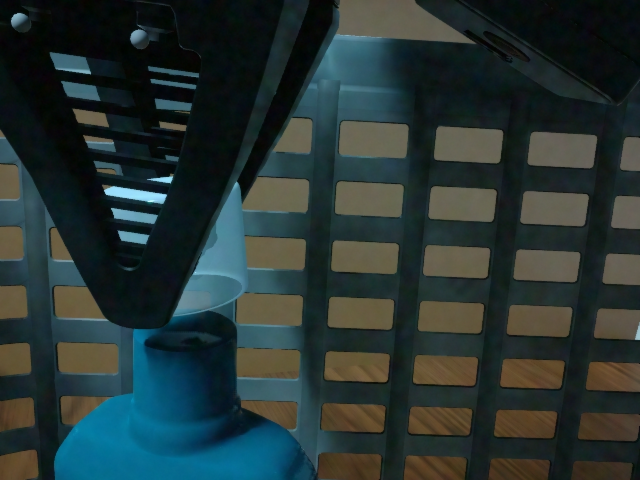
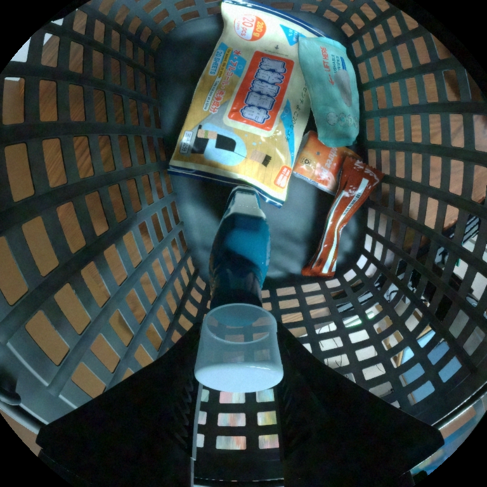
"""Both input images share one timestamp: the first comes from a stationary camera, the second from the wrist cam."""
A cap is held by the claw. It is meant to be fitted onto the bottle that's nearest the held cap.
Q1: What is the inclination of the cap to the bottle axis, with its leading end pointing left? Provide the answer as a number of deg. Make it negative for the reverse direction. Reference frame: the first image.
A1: -6.5

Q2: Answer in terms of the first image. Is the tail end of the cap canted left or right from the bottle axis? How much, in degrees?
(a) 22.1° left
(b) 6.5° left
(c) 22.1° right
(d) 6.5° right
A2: b

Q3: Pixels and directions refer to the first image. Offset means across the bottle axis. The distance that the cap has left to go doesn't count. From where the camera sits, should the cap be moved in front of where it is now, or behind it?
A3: behind

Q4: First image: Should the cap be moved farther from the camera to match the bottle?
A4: Yes

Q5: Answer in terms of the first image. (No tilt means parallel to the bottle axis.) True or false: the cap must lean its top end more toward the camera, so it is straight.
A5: True

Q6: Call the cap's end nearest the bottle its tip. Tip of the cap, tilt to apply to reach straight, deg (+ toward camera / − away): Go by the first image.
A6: -2.3°
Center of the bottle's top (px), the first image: (185, 325)
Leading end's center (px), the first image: (182, 293)
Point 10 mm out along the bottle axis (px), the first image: (185, 288)
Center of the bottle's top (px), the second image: (236, 311)
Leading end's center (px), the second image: (239, 326)
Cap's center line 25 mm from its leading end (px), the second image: (238, 377)
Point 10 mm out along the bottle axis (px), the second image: (235, 326)
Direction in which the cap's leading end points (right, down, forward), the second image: [0.01, -0.53, 0.85]
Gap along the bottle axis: 9.5 mm
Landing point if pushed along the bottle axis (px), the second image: (240, 311)
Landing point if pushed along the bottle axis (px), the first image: (182, 328)
